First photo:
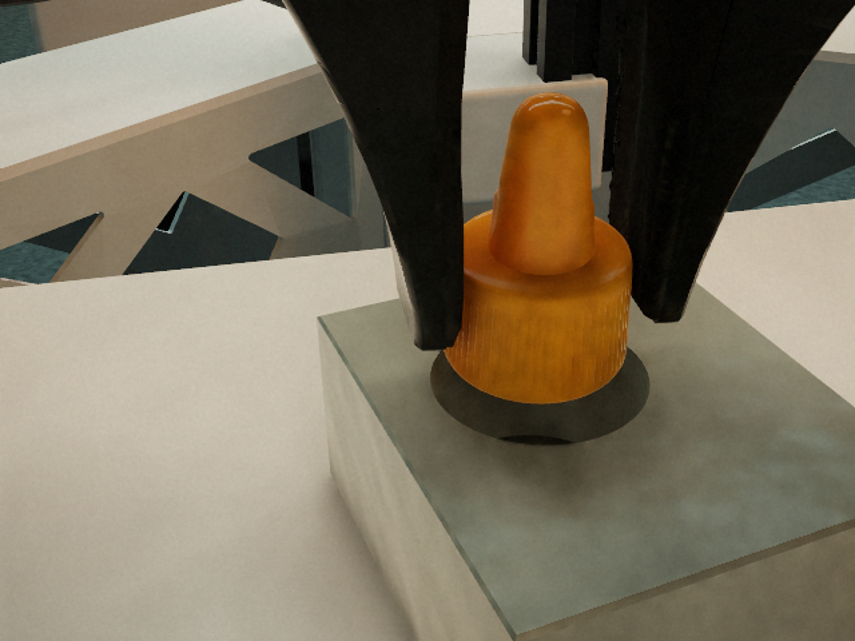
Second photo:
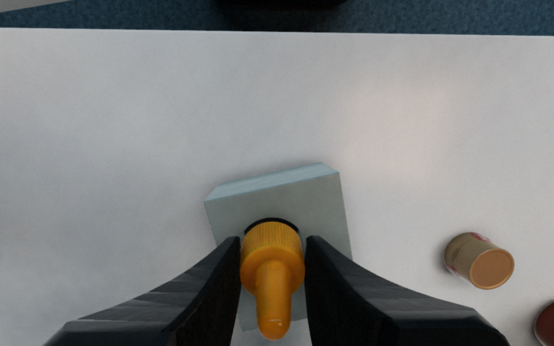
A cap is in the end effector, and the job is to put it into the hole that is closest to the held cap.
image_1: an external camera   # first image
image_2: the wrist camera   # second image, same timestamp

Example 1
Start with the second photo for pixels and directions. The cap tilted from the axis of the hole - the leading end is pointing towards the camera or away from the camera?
Towards
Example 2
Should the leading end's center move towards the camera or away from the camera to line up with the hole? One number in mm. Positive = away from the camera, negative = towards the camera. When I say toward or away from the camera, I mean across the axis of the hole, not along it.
3.6
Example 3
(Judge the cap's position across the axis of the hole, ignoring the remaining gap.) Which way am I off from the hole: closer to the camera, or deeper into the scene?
Closer to the camera.
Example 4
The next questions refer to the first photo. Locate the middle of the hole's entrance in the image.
(539, 376)
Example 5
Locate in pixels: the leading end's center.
(533, 344)
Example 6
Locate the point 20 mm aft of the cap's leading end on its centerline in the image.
(540, 247)
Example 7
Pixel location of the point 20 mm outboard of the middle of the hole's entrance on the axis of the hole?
(543, 275)
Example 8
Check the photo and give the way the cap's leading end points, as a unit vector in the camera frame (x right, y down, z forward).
[0.00, 0.80, 0.60]
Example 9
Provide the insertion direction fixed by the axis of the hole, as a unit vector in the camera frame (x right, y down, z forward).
[0.02, 0.85, 0.53]
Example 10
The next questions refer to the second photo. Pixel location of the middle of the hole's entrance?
(271, 249)
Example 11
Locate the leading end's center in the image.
(271, 247)
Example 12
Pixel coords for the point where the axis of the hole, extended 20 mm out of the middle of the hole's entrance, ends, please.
(272, 272)
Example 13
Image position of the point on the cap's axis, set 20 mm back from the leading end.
(272, 275)
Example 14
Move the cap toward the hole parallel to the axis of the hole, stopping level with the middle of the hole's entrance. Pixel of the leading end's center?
(271, 243)
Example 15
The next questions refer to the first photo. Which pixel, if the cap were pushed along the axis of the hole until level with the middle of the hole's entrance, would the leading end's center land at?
(532, 364)
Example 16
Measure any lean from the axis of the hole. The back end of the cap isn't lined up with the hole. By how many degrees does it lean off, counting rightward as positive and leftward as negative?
+1.5°
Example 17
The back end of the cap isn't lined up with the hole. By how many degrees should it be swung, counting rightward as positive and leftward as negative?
-1.5°
